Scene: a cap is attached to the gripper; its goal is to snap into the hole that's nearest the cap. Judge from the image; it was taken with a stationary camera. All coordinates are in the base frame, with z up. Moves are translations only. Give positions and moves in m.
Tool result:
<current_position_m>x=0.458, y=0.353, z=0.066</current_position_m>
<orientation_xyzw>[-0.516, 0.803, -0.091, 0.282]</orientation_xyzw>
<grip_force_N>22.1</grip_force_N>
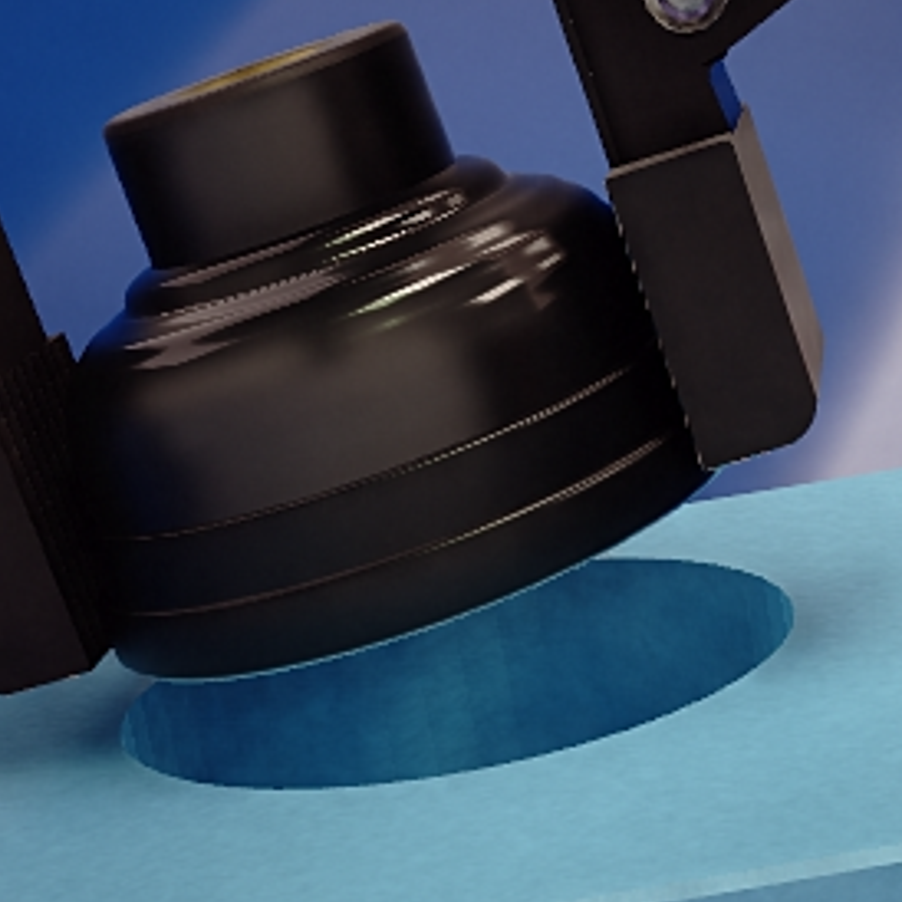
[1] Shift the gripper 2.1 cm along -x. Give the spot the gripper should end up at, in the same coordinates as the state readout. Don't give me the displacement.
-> x=0.437, y=0.353, z=0.066

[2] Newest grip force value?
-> 22.1 N
